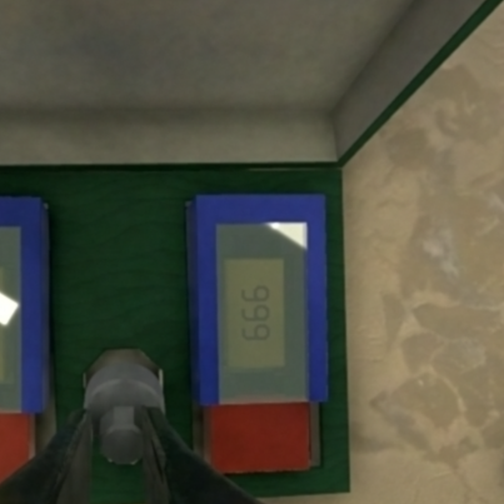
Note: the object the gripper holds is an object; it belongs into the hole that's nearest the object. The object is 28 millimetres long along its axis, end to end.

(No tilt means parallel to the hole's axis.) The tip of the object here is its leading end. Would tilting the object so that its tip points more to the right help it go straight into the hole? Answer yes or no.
no

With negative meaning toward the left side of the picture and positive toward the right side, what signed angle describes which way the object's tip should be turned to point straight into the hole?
-3°

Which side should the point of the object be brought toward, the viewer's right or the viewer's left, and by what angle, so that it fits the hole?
The viewer's left, 3°

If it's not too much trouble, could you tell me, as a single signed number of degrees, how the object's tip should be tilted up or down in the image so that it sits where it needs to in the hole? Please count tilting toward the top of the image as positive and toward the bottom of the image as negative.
-24°

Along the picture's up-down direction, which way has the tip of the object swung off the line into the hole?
Upward
